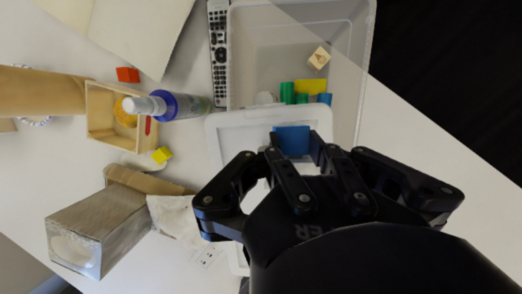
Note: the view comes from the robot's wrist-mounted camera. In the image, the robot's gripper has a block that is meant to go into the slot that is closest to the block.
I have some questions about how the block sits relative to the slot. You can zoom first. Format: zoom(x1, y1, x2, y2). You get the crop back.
zoom(240, 90, 340, 190)
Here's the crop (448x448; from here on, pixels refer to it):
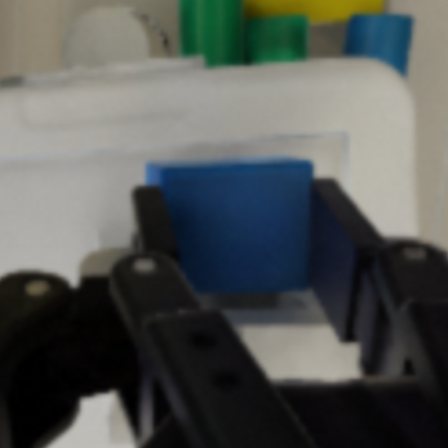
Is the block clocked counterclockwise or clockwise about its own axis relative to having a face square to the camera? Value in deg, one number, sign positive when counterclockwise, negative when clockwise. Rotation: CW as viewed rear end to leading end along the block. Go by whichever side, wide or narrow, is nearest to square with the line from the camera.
+11
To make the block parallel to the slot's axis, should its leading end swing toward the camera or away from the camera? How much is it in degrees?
1° away
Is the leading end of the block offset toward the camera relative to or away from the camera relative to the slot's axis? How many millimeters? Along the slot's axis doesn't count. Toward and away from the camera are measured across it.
Unclear from this view: somewhere between 6 mm toward and 8 mm away. I'd look again from closer, or from another side.
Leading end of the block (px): (225, 285)
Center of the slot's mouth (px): (222, 298)
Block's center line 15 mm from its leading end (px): (225, 223)
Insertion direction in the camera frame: [0.01, 0.97, 0.24]
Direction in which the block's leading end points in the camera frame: [0.03, 0.98, 0.21]
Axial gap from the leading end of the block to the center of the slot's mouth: 4 mm
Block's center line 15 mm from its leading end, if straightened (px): (227, 223)
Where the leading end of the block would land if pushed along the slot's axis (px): (224, 300)
